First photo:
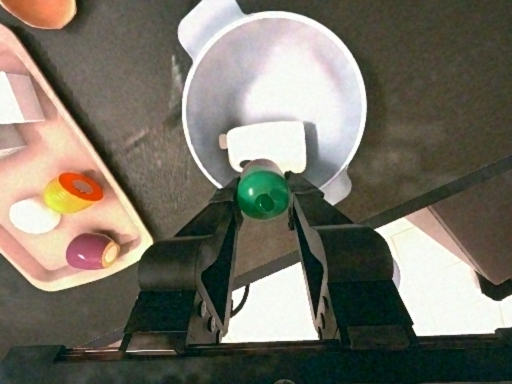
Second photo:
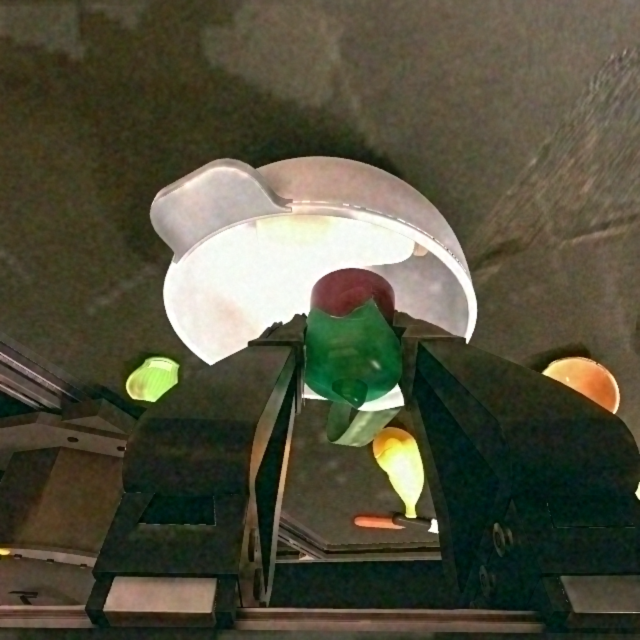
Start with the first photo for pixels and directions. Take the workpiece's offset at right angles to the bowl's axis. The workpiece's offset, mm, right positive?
-8.5 mm

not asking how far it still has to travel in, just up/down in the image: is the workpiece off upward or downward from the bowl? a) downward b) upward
a

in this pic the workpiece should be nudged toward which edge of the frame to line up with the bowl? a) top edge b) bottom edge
a

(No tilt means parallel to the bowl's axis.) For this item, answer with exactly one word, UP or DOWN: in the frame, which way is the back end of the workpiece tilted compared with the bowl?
DOWN
